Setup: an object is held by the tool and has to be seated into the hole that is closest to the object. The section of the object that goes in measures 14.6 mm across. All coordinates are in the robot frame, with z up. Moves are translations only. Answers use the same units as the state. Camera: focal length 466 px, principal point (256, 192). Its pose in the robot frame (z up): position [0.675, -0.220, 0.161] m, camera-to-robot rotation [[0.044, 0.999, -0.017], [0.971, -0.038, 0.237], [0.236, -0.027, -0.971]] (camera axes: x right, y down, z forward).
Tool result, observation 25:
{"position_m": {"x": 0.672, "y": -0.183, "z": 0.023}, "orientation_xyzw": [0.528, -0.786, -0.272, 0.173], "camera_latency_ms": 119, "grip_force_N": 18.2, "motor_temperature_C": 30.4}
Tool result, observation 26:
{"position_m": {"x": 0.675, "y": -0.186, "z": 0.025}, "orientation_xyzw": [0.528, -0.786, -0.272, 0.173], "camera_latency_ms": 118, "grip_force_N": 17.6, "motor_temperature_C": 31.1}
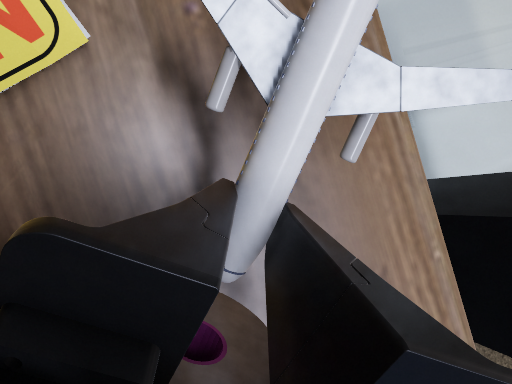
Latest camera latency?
118 ms
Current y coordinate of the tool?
-0.186 m
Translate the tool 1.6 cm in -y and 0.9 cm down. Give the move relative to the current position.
{"x": 0.000, "y": -0.016, "z": -0.009}
